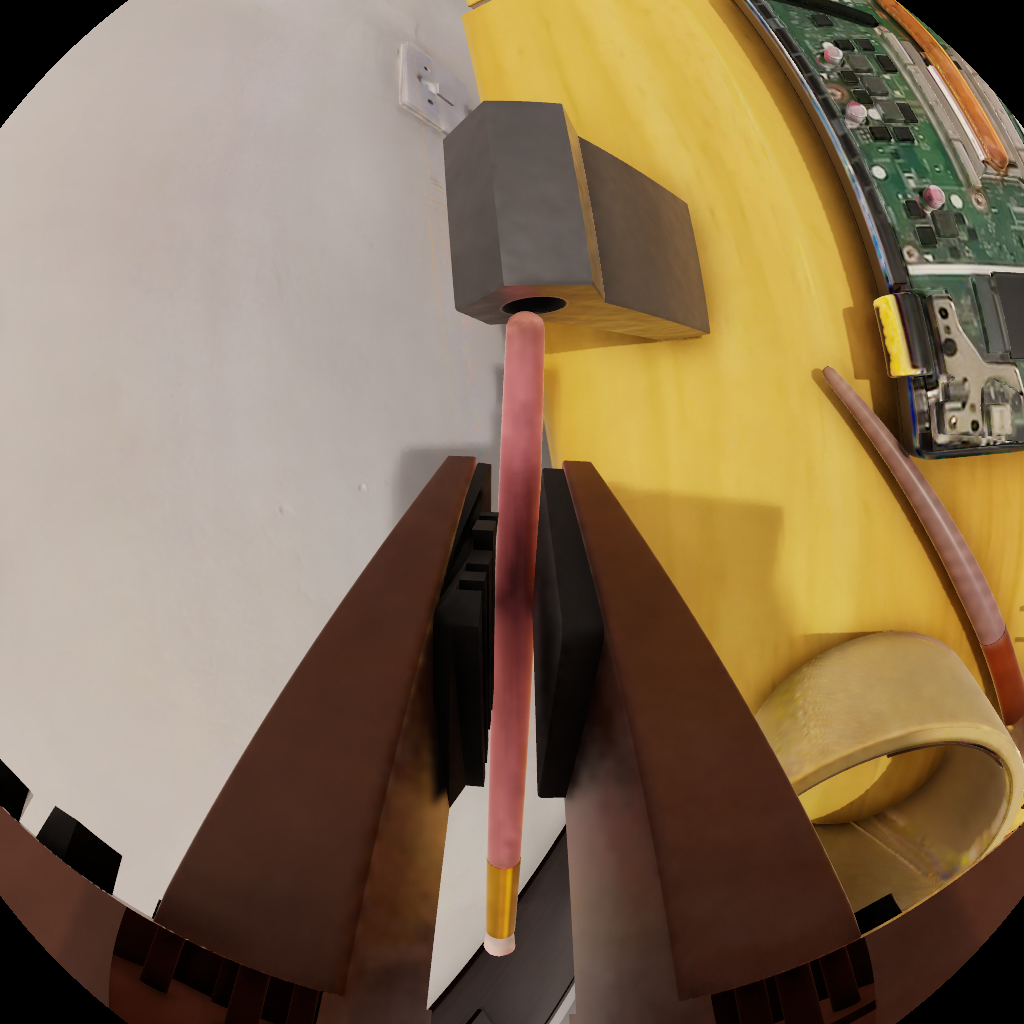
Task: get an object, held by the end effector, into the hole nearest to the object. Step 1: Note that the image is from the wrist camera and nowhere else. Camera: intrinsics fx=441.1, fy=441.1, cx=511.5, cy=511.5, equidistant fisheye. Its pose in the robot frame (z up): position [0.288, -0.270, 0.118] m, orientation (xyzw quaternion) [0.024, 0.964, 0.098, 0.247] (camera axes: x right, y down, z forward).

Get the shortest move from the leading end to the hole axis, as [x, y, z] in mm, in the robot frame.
[-1.4, 0.0, -0.8]
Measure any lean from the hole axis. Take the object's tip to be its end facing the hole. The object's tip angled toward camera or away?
away
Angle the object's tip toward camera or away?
toward
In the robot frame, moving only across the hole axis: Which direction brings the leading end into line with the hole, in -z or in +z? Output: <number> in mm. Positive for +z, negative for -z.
-0.8
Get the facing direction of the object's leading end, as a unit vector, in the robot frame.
[-0.05, -0.98, -0.19]
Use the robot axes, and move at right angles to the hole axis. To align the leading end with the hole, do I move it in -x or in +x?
-x
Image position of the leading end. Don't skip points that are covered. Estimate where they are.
(526, 314)
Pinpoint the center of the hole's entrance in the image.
(534, 306)
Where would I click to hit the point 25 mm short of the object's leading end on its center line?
(521, 451)
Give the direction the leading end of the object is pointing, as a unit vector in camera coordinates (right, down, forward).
[0.04, -1.00, -0.04]
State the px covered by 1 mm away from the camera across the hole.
1.5
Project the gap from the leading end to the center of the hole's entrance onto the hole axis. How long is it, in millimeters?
1.4 mm
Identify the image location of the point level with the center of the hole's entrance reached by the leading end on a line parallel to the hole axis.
(525, 306)
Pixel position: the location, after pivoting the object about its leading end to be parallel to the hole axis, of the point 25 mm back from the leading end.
(539, 451)
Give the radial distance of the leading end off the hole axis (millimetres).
1.6
